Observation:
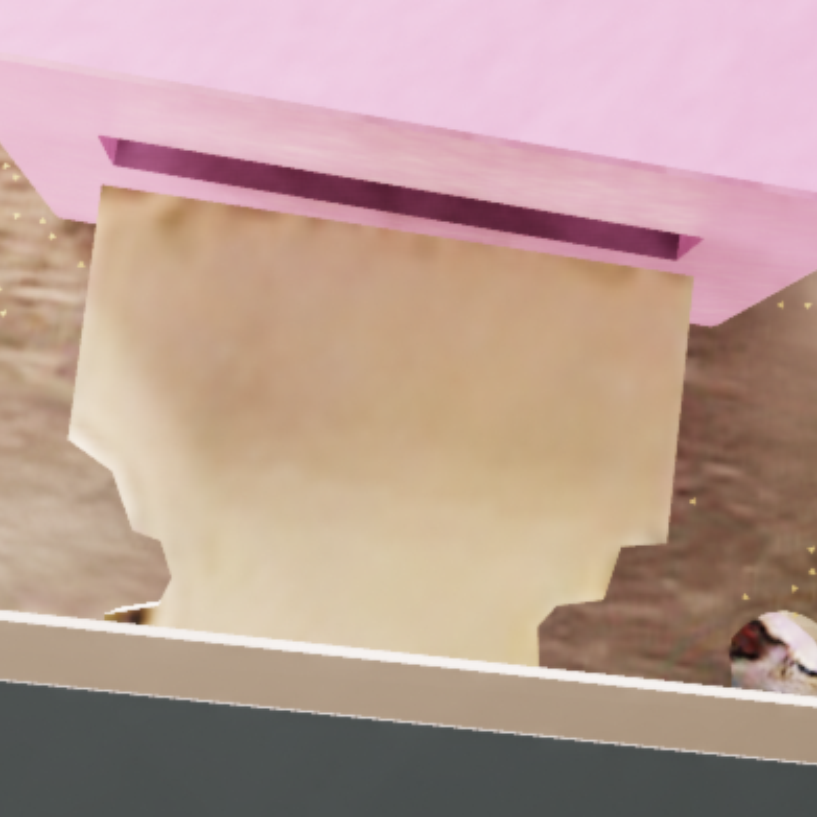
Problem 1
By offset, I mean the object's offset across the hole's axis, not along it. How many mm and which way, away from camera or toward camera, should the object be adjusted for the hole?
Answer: 4.1 mm away from the camera.
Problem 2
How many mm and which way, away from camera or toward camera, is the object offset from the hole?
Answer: 4.1 mm toward the camera.
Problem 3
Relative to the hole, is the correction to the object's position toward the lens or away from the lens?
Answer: Away from the lens
